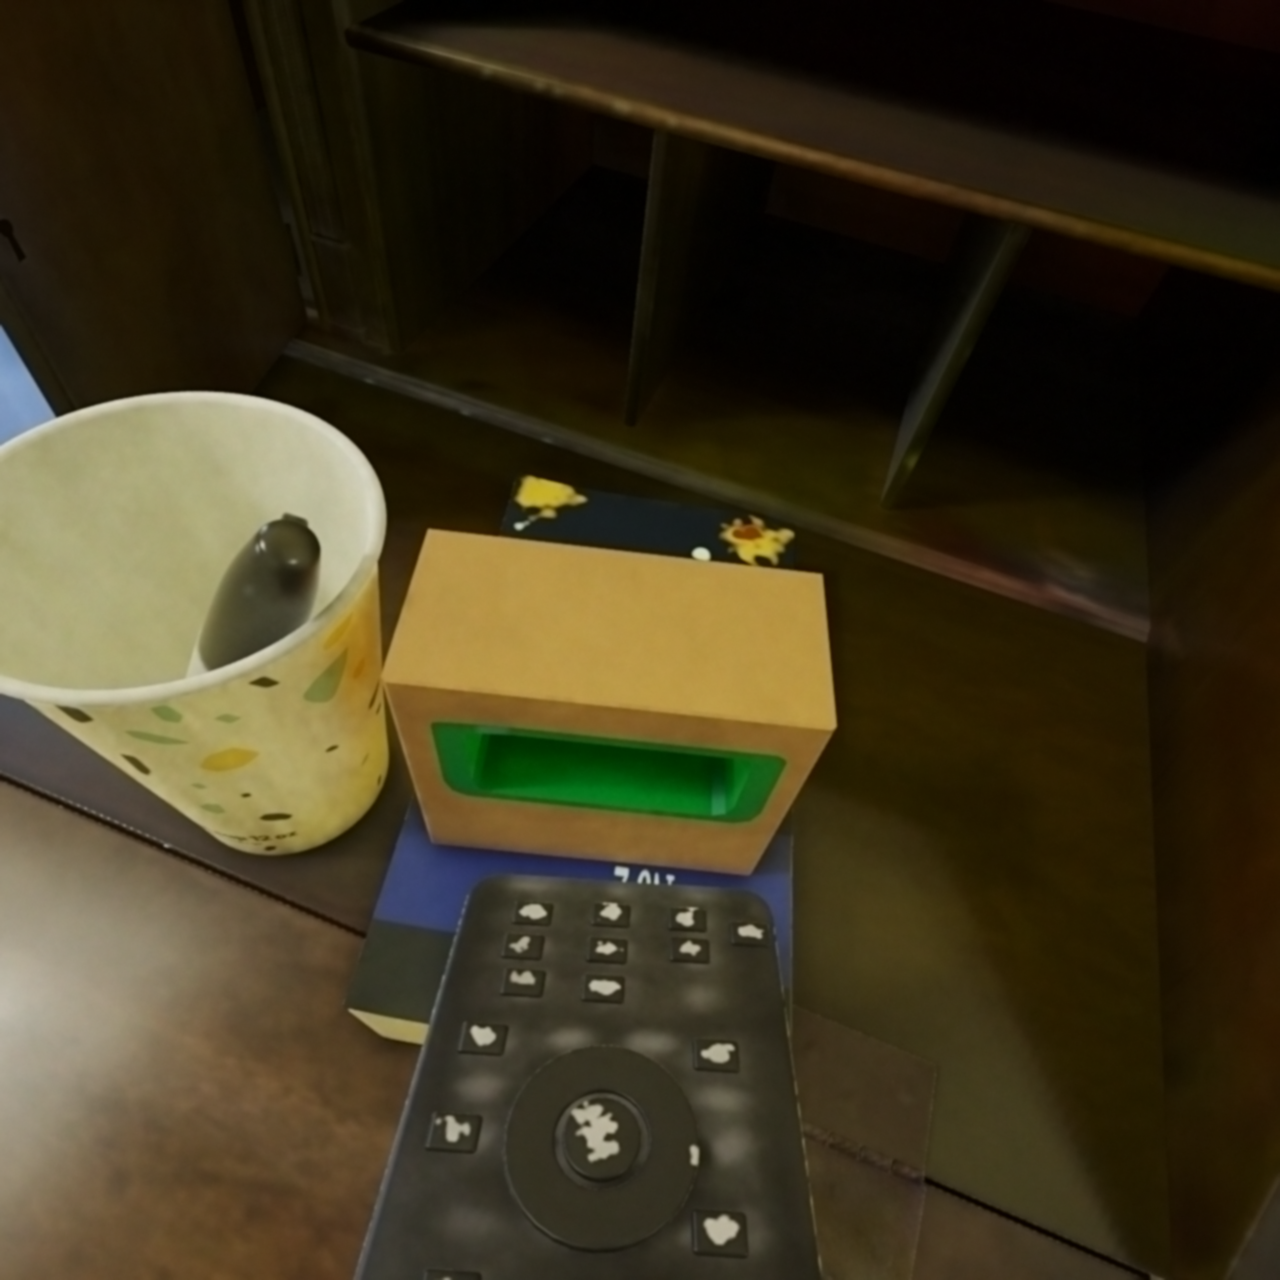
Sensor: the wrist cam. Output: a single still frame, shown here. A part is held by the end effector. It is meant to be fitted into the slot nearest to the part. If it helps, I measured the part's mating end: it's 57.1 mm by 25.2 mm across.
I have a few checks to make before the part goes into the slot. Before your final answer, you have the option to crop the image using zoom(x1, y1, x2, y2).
zoom(260, 580, 960, 1280)
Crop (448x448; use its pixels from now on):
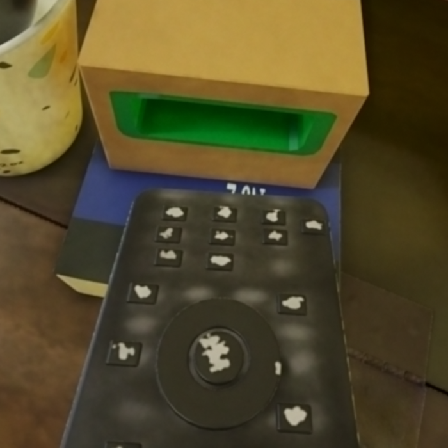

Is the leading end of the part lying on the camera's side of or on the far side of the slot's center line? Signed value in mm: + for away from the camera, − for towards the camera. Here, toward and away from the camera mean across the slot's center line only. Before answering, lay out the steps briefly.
Leading end at (230, 217), slot at (221, 125)
Gap along the axis ≈ 30.9 mm
Pushed straight in, it lands at (237, 127)
Its miss has a component of 0.3 px away from the camera
Scale that way ≈ 1.32 px/mm
Offset = 0.3 / 1.32 = 0.2 mm
Final answer: 0.2

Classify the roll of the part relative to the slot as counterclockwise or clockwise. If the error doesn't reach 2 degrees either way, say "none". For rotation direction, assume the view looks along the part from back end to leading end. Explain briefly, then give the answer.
Across its leading end, its midline runs from (145, 212) to (315, 223)
Matched to the slot, that would run from (145, 208) to (314, 227)
So it's rolled about 4° counterclockwise
Final answer: Counterclockwise

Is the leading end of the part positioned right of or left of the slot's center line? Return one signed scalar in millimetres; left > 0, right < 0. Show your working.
Leading end at (230, 217), slot at (221, 125)
Gap along the axis ≈ 30.9 mm
Pushed straight in, it lands at (237, 127)
Its miss has a component of 16.3 px right
Scale that way ≈ 2.88 px/mm
Offset = 16.3 / 2.88 = 5.7 mm
Final answer: -5.7

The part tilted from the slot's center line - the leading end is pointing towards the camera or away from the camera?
Away

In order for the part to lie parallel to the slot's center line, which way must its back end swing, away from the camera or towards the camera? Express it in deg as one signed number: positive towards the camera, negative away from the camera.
-24
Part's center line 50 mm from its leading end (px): (216, 396)
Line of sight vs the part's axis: 49 degrees
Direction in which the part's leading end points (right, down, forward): [0.04, -0.49, 0.87]
